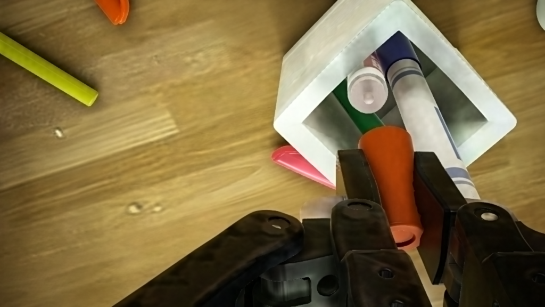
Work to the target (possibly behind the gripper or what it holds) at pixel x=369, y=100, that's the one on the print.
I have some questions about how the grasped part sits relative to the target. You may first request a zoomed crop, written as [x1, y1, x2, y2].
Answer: [270, 40, 470, 240]
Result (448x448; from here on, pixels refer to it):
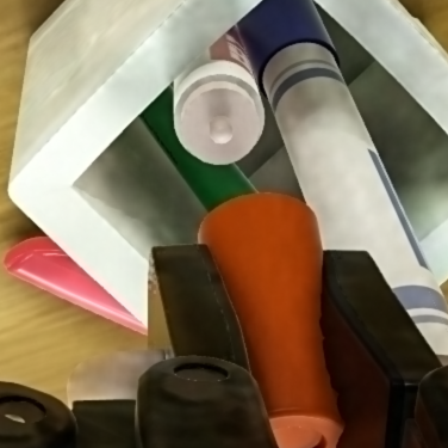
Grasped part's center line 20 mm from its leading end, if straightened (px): [276, 297]
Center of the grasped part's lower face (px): [257, 230]
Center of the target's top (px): [222, 135]
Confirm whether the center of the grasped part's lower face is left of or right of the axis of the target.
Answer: Right
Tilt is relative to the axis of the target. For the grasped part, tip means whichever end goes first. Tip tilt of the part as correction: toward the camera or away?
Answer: As correction, the tip should be tilted 26° away from the camera.
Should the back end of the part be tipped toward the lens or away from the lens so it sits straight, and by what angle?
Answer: Toward the lens, 26°
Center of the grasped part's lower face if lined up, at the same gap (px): [238, 199]
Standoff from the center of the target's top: 25 mm
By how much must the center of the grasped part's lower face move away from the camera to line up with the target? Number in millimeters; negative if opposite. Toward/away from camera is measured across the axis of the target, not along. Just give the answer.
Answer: -5
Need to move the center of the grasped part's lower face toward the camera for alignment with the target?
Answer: Yes
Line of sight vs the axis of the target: 20 degrees
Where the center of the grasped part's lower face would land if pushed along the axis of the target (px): [238, 163]
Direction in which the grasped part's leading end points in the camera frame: [0.01, -0.78, 0.62]
